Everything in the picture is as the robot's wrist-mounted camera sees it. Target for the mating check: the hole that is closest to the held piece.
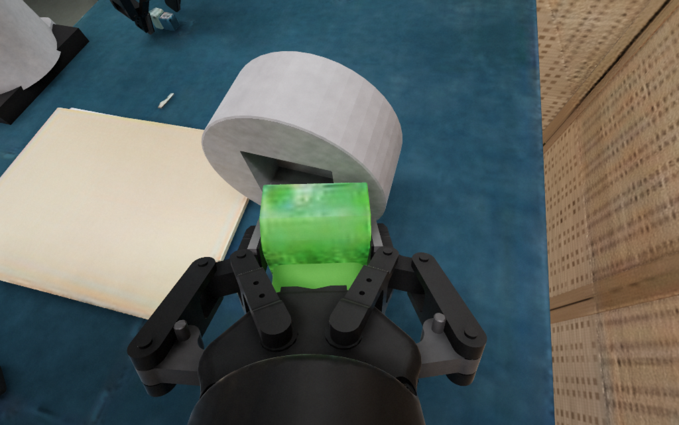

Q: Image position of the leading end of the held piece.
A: [317, 210]

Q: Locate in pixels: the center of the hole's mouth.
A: [293, 185]

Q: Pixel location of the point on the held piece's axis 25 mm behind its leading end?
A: [317, 243]

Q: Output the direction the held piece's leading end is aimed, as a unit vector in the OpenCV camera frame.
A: [-0.04, -0.84, 0.55]

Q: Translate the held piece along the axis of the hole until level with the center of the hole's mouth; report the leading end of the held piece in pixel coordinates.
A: [324, 191]

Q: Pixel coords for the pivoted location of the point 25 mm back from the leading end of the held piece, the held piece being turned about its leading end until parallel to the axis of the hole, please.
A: [305, 244]

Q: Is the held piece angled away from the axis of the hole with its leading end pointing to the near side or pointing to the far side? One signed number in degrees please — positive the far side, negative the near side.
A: 13

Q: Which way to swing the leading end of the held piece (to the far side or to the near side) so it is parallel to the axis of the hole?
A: near side

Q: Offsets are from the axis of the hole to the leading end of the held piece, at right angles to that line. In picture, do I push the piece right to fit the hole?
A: No

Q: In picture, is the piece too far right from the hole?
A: Yes

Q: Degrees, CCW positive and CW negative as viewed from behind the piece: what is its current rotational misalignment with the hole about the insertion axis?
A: -3°

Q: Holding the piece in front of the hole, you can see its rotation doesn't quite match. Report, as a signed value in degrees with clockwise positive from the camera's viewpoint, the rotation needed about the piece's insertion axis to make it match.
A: -3 degrees

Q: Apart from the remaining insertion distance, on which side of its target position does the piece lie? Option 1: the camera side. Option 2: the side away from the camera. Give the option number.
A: 1

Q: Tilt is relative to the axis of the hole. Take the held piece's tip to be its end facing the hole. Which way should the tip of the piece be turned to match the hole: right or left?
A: Right

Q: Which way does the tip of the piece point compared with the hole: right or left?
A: Left
